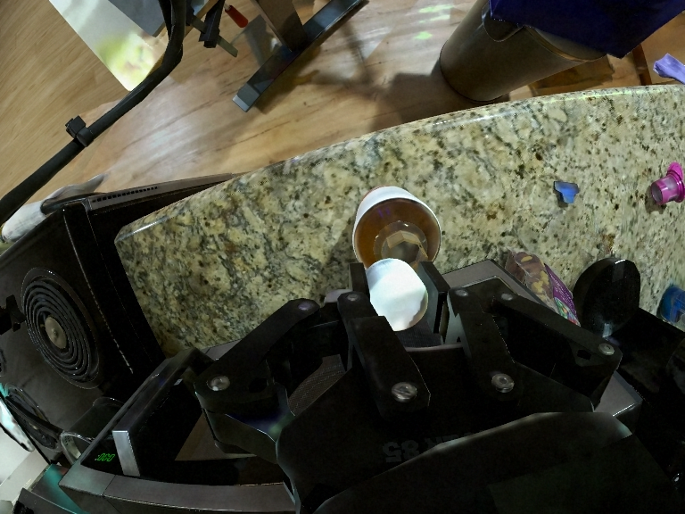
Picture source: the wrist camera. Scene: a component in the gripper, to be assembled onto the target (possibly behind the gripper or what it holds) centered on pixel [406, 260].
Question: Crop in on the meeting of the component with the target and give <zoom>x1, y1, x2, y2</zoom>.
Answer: <zoom>310, 190, 470, 350</zoom>
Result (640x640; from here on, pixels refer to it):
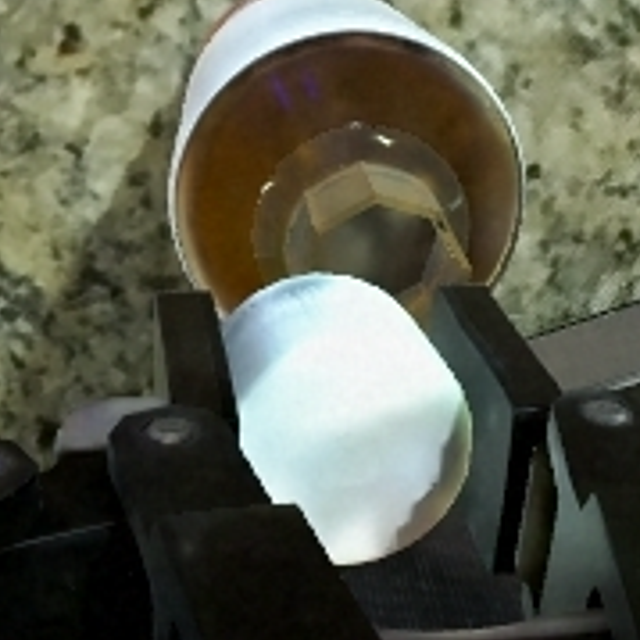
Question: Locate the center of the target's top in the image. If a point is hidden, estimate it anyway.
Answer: [383, 280]
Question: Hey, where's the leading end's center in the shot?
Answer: [316, 383]
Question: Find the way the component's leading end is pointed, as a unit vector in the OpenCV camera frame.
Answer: [-0.02, -0.31, 0.95]
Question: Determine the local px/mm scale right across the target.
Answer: 7.1
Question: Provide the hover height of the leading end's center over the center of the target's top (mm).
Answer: 14.2
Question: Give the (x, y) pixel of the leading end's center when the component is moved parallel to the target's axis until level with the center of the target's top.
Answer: [309, 346]
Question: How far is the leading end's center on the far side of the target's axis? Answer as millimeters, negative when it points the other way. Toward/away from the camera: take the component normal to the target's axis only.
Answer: 6.3
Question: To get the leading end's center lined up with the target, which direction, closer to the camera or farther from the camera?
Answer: closer
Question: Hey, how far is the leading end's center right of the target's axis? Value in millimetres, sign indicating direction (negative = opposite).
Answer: -12.7
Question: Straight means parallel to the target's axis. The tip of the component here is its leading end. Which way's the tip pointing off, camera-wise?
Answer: Toward the camera.
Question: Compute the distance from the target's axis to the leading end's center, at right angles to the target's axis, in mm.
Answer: 14.2
